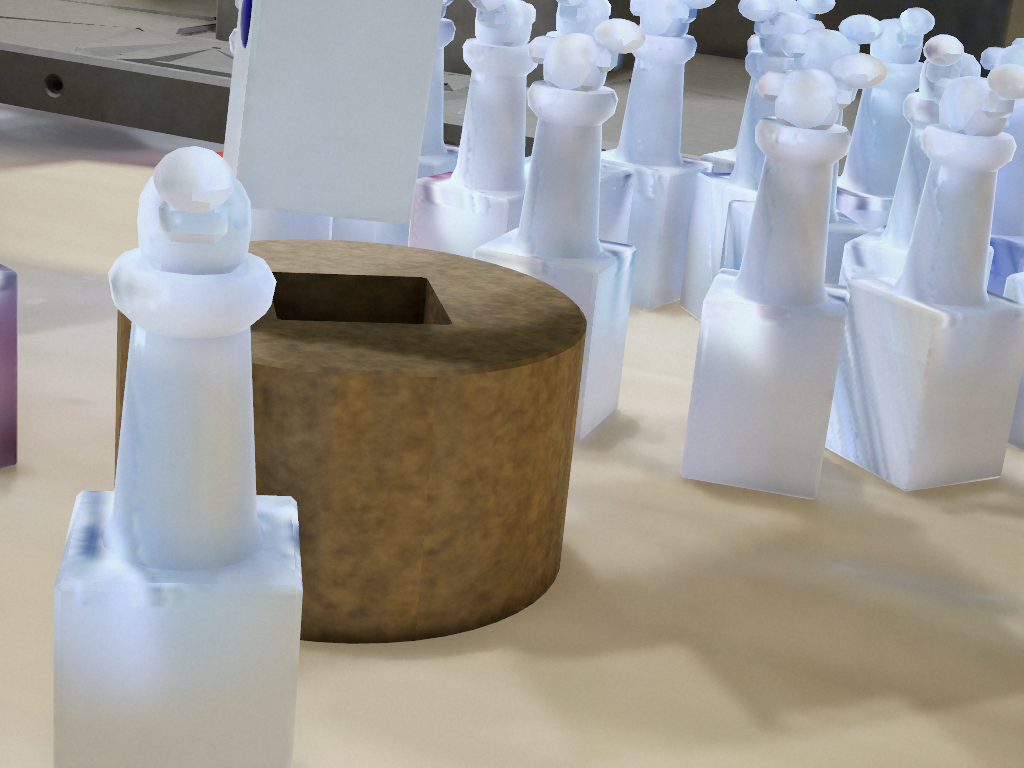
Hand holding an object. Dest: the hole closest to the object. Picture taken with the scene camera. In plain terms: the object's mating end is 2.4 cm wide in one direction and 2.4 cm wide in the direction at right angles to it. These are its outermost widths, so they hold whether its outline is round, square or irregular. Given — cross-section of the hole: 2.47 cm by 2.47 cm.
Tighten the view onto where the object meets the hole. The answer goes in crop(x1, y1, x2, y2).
crop(20, 0, 470, 450)
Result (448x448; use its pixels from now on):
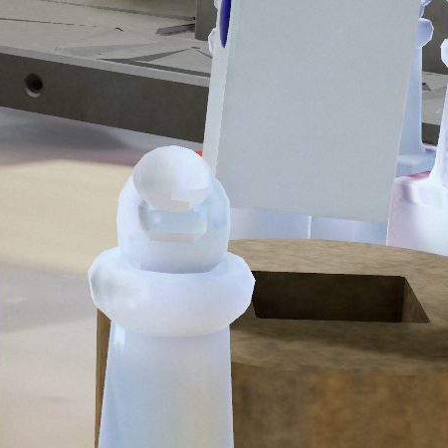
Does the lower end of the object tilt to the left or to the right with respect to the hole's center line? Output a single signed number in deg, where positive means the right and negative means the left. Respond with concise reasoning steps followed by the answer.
Lower end at (291, 193)
20 mm back along its center line: (309, 52)
If it were straight, that would be at (299, 51)
The difference has a component of 10.0 px to the right
At about 7.34 px/mm, that's 10.0 / 7.34 = 1.4 mm
Its tail end leans asin(1.4 / 20) = 4° that way, so its lower end points to the left
Answer: -4
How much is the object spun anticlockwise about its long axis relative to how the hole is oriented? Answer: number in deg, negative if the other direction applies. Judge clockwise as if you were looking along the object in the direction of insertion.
1
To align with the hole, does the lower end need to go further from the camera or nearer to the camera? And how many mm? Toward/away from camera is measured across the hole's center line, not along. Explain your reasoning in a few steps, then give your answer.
Lower end at (291, 193), hole at (334, 296)
Gap along the axis ≈ 15.8 mm
Pushed straight in, it lands at (285, 301)
Its miss has a component of 8.2 px nearer to the camera
Scale that way ≈ 1.92 px/mm
Offset = 8.2 / 1.92 = 4.3 mm
Answer: Further, 4.3 mm
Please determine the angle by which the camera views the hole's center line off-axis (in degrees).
74°
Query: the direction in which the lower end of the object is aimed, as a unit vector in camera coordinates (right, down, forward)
[-0.16, 0.93, 0.33]
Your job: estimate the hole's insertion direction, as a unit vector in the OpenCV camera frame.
[-0.09, 0.94, 0.32]
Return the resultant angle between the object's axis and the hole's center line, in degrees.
4°
